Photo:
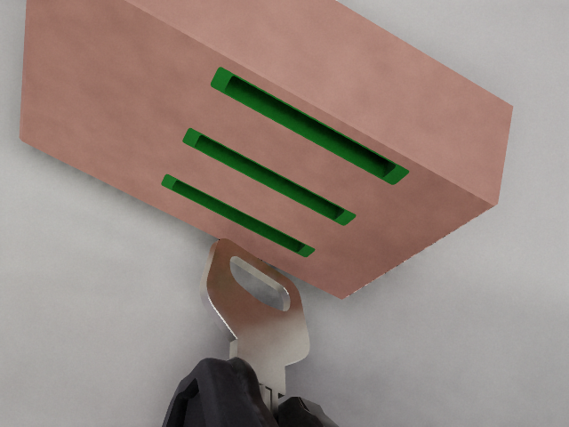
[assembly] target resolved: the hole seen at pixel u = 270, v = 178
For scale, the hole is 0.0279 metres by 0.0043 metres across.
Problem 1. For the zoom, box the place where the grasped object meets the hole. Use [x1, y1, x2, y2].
[110, 77, 460, 427]
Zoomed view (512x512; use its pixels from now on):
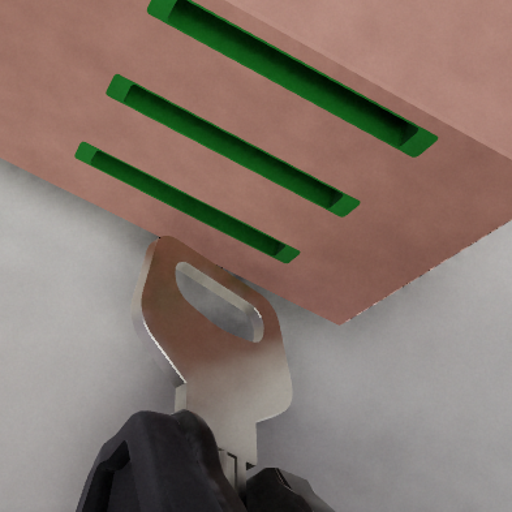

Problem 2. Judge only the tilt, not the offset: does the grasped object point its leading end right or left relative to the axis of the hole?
left

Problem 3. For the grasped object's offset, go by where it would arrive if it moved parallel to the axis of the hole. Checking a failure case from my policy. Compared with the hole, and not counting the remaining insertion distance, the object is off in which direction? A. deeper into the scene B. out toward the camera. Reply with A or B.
A

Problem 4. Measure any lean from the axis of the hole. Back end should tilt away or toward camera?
away

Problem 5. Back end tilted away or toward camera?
toward

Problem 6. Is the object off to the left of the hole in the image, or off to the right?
It's off to the right.

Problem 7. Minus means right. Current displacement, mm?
-3.3 mm

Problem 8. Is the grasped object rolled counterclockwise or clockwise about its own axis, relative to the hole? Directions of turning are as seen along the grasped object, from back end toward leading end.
clockwise

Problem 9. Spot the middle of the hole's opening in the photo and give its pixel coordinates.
(234, 148)

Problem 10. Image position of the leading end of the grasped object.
(216, 270)

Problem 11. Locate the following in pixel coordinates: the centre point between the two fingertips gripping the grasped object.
(243, 443)

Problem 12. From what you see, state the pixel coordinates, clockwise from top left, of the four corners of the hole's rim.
(132, 83), (344, 195), (328, 209), (122, 101)

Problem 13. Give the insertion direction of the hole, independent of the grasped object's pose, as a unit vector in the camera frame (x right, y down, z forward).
[0.30, -0.80, 0.52]

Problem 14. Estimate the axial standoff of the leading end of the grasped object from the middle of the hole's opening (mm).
8.2 mm

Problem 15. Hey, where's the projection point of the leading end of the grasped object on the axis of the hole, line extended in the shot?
(211, 205)

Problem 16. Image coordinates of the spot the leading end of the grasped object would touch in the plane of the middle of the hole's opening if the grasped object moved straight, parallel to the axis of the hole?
(236, 217)

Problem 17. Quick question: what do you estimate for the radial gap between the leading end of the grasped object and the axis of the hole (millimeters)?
15.4 mm
